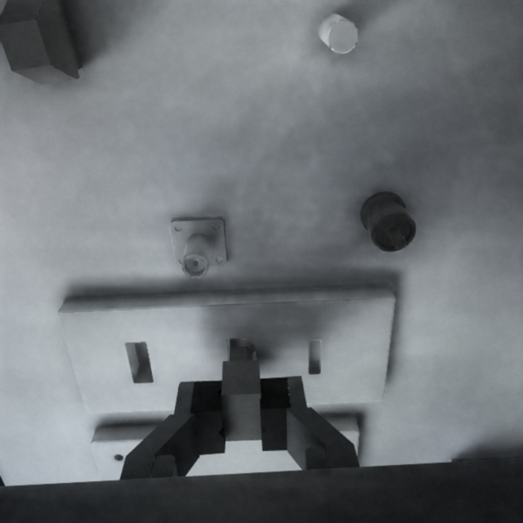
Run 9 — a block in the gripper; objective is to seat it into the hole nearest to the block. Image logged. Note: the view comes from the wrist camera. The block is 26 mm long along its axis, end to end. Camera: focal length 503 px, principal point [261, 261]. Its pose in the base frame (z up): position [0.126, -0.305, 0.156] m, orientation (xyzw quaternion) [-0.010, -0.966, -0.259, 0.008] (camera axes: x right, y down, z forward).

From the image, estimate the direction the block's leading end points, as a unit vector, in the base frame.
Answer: [0.02, 0.00, -1.00]

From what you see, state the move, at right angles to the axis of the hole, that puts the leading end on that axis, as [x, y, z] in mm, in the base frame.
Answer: [0.0, -1.5, 0.0]

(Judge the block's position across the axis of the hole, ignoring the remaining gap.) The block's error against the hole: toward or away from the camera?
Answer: Away

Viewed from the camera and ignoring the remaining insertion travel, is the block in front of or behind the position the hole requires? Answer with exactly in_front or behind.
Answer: behind
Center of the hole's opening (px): [241, 358]
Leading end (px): [241, 364]
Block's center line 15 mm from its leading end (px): [241, 393]
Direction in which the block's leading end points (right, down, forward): [-0.04, -0.50, 0.87]
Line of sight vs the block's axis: 41°
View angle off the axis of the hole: 41°
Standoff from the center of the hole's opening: 1.1 mm
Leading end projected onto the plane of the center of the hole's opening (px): [241, 362]
